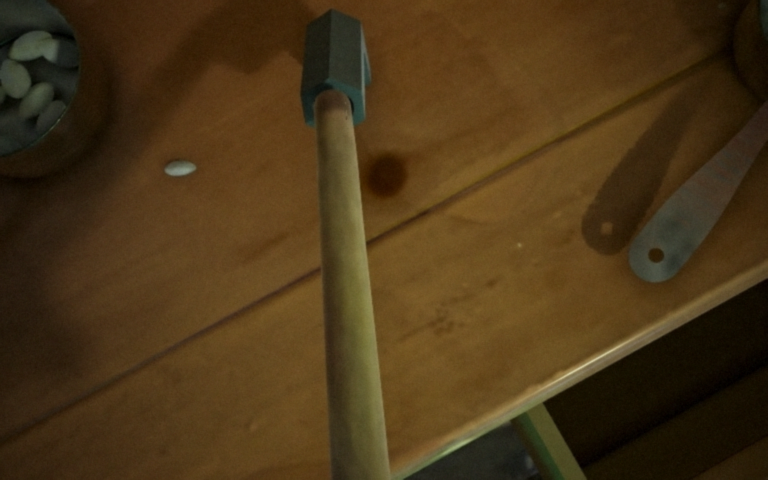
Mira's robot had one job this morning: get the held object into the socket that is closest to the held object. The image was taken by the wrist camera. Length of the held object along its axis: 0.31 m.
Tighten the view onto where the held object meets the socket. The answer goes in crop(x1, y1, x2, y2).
crop(250, 10, 420, 180)
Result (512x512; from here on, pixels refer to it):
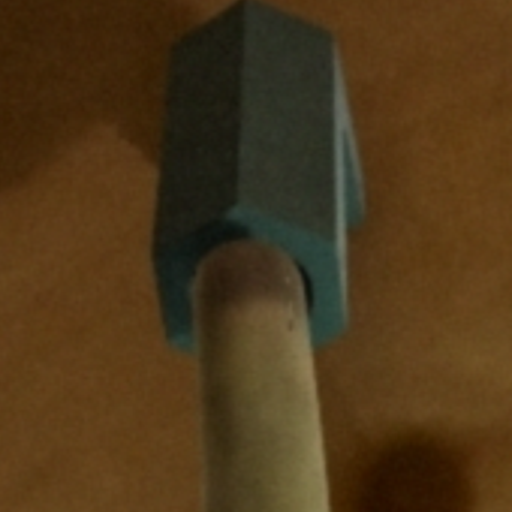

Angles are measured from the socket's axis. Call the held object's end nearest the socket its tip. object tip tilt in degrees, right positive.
-4

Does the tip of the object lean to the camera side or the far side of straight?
It leans to the camera side, by 3°.

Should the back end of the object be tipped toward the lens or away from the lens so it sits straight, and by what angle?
Toward the lens, 3°

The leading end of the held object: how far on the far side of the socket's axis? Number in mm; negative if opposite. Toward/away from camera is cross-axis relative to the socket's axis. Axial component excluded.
-6.6

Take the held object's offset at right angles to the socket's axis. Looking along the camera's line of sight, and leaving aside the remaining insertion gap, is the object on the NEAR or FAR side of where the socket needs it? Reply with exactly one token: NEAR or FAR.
NEAR
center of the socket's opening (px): (250, 295)
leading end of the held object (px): (246, 271)
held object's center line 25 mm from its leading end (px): (258, 427)
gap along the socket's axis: 5.4 mm
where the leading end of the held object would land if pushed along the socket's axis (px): (247, 243)
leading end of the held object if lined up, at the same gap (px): (249, 324)
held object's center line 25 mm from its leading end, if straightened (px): (241, 415)
